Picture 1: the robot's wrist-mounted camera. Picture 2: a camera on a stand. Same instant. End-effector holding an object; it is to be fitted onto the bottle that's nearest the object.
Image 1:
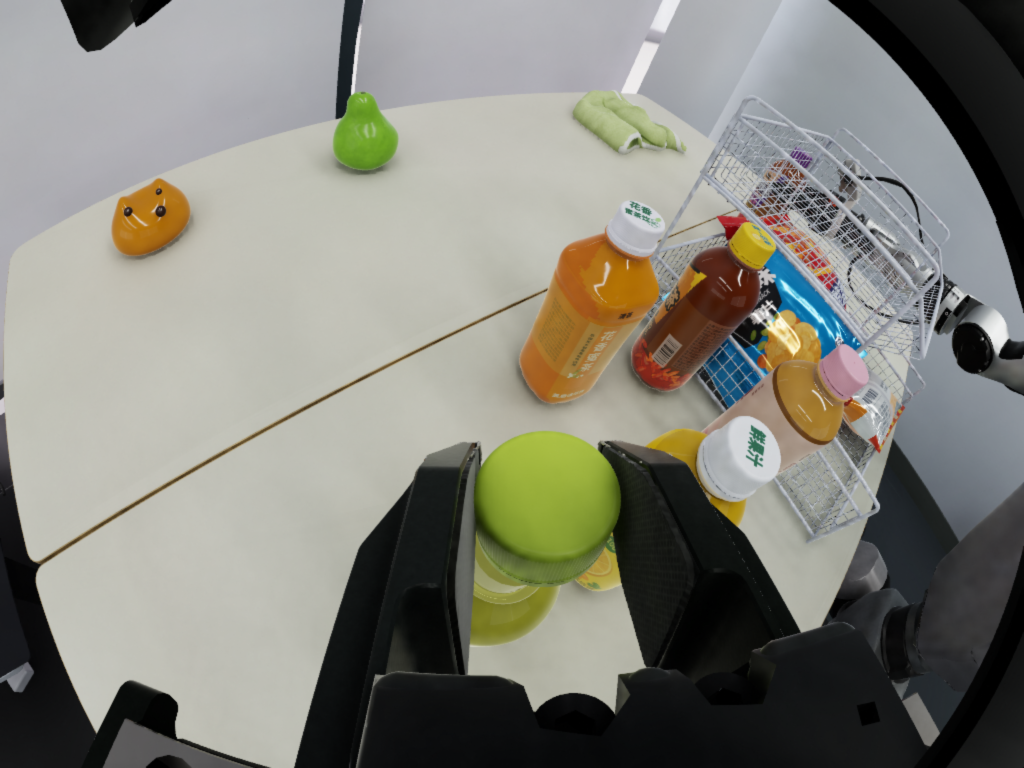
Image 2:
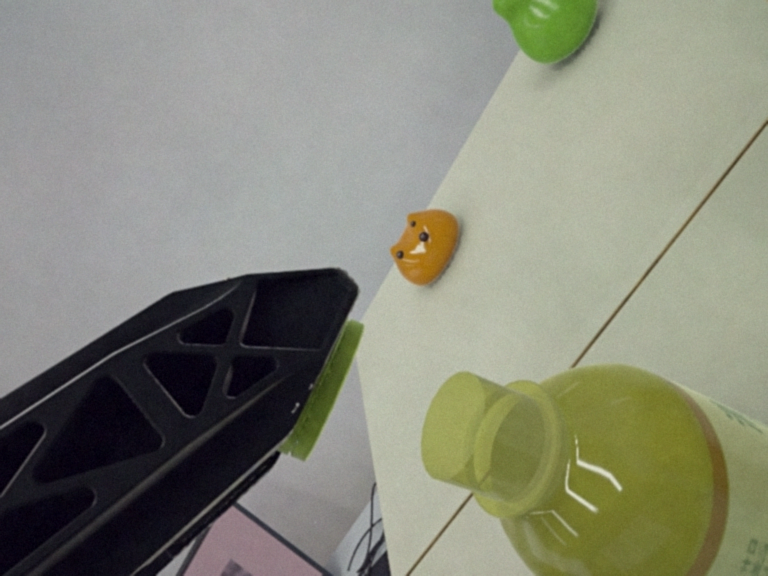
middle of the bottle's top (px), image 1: [515, 544]
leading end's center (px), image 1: [542, 525]
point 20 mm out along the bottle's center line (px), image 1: [535, 526]
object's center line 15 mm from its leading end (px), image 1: [547, 496]
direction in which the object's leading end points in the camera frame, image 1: [-0.01, 0.65, 0.76]
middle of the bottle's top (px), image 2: [450, 423]
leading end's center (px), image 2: [336, 391]
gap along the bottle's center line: 27.1 mm
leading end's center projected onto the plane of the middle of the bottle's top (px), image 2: [447, 431]
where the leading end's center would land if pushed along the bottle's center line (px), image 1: [513, 549]

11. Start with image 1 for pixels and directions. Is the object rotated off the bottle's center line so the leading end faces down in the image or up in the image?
down

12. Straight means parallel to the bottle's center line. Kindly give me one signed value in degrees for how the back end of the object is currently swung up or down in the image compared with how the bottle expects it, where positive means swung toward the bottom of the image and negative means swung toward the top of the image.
-8°

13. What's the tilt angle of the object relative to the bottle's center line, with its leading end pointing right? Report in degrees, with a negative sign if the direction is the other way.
13

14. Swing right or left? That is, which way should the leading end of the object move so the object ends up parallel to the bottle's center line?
left

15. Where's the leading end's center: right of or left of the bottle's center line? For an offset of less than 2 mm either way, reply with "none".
none

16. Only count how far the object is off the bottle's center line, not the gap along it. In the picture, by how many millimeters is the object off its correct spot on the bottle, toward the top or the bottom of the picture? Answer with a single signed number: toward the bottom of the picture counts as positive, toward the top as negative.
+1.6 mm

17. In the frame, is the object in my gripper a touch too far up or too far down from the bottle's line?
down

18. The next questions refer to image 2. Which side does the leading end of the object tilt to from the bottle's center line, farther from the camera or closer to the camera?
closer

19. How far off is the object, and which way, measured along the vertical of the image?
1.7 mm toward the bottom

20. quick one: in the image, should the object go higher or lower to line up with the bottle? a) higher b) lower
a
